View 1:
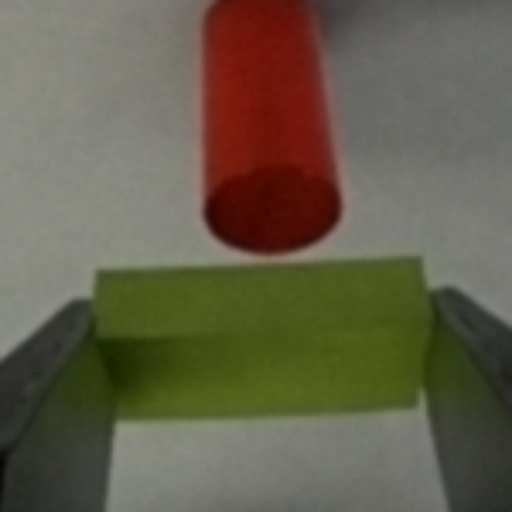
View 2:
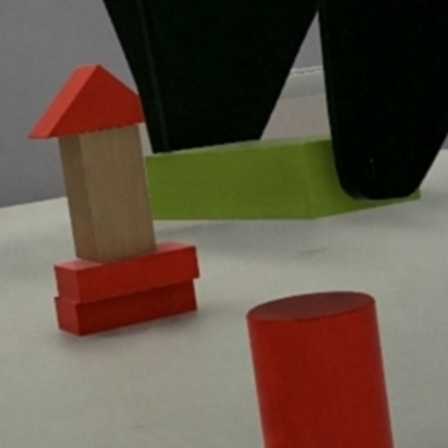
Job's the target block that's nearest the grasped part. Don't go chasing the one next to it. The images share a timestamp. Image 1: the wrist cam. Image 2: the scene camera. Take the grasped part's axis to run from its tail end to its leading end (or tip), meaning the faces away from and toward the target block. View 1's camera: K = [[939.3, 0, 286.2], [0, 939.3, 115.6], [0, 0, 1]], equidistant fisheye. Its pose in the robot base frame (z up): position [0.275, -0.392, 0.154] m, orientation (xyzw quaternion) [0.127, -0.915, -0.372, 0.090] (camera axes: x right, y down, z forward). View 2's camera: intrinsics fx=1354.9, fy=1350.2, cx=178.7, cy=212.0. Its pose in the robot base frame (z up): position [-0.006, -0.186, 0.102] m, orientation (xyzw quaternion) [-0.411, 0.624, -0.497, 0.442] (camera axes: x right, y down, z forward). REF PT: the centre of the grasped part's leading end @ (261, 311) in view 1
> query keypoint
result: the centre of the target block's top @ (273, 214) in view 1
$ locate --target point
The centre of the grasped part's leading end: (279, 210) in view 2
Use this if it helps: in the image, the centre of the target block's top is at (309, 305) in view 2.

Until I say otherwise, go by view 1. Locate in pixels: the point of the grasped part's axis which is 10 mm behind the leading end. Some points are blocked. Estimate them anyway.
(263, 362)
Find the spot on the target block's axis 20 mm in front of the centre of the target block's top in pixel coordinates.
(280, 311)
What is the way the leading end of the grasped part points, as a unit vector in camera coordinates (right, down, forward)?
[-0.04, -0.68, 0.74]
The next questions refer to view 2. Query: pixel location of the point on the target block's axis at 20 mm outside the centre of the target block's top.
(295, 201)
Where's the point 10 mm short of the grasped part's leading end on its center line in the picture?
(273, 158)
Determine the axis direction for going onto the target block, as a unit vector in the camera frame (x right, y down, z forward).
[0.14, 0.98, 0.12]
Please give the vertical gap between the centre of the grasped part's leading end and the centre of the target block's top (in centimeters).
1.85 cm
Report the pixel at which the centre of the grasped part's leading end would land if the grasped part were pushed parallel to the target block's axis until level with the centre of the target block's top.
(292, 306)
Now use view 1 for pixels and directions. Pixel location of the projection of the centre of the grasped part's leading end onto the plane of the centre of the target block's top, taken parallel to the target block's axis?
(255, 222)
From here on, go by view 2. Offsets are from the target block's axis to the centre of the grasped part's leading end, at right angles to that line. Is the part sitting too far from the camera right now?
Yes
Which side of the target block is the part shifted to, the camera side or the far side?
The far side, 1.3 mm.
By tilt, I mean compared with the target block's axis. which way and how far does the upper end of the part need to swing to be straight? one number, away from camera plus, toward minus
-3°
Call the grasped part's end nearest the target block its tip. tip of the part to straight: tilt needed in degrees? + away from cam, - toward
+3°
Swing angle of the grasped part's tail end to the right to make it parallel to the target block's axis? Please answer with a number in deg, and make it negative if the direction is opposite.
-1
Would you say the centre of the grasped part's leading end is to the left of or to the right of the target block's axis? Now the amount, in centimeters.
Left, 0.33 cm
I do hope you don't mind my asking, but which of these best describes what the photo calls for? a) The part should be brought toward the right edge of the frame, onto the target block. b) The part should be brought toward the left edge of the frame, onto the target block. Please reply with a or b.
a
